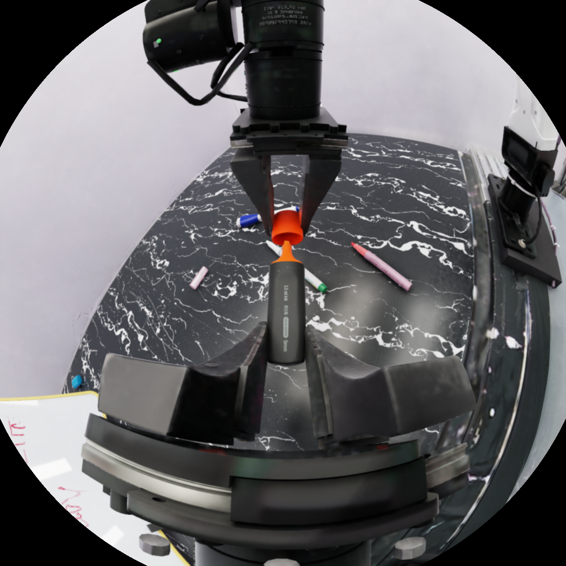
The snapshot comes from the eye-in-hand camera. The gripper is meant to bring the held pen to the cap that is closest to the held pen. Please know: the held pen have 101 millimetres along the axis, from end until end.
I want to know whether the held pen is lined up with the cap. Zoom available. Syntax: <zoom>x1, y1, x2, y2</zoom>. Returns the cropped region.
<zoom>250, 220, 350, 320</zoom>
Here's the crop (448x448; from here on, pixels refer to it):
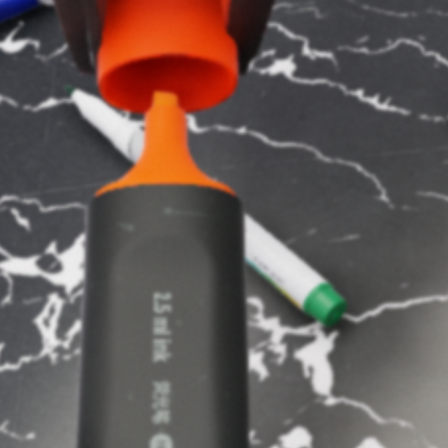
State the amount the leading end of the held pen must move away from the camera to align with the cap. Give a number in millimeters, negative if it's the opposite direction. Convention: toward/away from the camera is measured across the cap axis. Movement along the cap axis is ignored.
-0.1
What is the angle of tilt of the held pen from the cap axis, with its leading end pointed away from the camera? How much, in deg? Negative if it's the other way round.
-4
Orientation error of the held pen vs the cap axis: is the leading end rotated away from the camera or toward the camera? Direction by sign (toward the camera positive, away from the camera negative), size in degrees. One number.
4
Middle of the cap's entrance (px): (167, 84)
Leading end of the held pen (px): (165, 91)
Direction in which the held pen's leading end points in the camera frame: [0.02, -0.87, 0.49]
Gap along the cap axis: 1.6 mm
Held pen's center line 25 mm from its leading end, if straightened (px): (165, 194)
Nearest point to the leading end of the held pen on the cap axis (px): (167, 91)
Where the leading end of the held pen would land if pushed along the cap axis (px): (165, 85)
